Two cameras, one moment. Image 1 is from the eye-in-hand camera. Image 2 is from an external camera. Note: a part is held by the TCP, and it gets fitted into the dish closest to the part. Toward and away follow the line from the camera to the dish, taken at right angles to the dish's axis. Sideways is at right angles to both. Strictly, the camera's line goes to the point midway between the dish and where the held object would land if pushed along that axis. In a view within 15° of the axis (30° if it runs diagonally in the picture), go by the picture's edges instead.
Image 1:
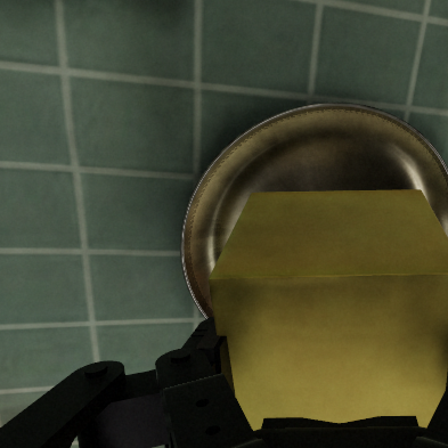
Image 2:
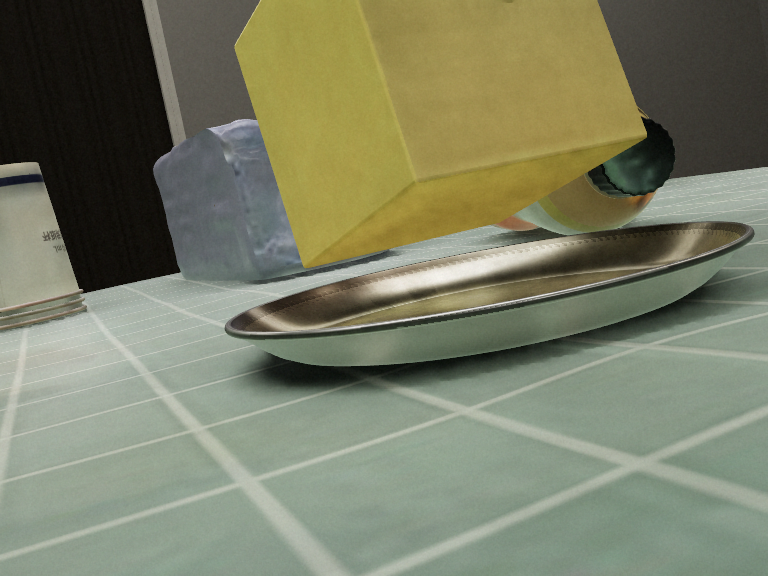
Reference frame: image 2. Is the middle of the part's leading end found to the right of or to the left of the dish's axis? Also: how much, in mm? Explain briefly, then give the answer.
Leading end at (466, 207), dish at (479, 273)
Gap along the axis ≈ 18.0 mm
Pushed straight in, it lands at (478, 272)
Its miss has a component of 0.4 px to the left
Scale that way ≈ 3.71 px/mm
Offset = 0.4 / 3.71 = 0.1 mm
=> Left, 0.1 mm

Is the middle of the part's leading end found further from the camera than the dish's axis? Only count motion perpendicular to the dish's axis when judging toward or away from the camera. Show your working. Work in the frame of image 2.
Image 2: leading end at (466, 207), dish at (479, 273)
Image 1: leading end at (336, 264), dish at (329, 248)
Let g be the gap along the axis, d the offset away from image 2's camera, and s the offset to the right in image 2
s ≈ -0.1 mm
In image 2 it looks 18.1 mm out along the axis: 0.99 g + 0.11 d = 18.1
In image 1 it looks 8.0 mm out along the axis: 0.5 g - 0.75 d - 0.44 s = 8.0
Solving: g = 18.1 mm, d = 1.5 mm
=> Yes

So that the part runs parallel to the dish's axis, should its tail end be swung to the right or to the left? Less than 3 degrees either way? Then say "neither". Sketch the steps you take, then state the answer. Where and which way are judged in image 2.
Leading end at (466, 207)
50 mm back along its center line: (408, 38)
If it were straight, that would be at (432, 20)
The difference has a component of 27.0 px to the left
At about 3.72 px/mm, that's 27.0 / 3.72 = 7.3 mm
Its tail end leans asin(7.3 / 50) = 8° that way, so its leading end points to the right
=> Right

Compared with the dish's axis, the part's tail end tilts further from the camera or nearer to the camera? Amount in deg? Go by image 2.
Further, 12 degrees
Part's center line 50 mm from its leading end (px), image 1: (338, 336)
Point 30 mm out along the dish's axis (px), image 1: (346, 279)
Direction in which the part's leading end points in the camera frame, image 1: [-0.01, -0.41, 0.91]
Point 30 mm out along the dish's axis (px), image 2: (458, 163)
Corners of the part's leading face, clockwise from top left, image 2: (303, 270), (416, 183), (650, 136), (500, 223)
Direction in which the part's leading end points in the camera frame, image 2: [0.31, 0.94, -0.12]
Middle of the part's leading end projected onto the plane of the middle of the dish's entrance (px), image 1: (327, 247)

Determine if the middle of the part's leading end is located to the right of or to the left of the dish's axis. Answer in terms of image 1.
Left

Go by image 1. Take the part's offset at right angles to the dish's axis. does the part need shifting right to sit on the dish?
yes
